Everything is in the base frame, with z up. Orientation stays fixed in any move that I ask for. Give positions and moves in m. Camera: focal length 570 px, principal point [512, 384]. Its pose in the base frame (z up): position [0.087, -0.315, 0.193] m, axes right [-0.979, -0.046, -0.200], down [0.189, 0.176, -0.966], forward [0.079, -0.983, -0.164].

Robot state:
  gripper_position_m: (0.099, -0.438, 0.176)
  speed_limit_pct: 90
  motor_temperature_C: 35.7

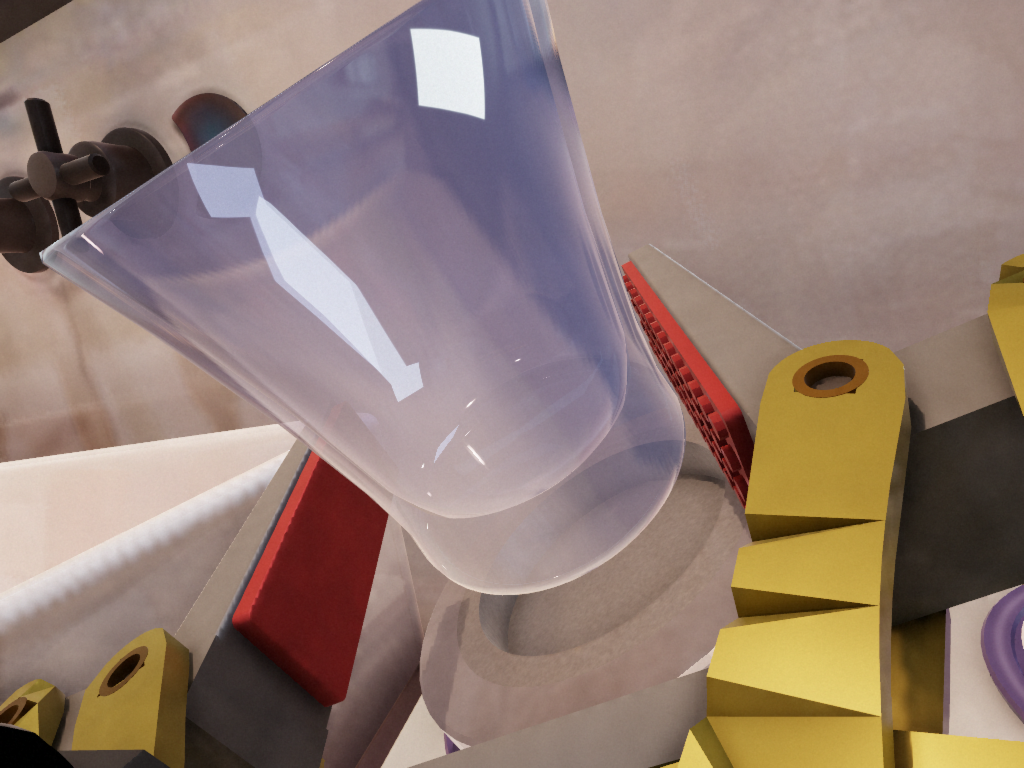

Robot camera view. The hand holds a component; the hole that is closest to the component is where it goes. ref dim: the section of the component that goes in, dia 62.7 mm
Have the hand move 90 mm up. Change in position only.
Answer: (0.000, 0.000, 0.090)
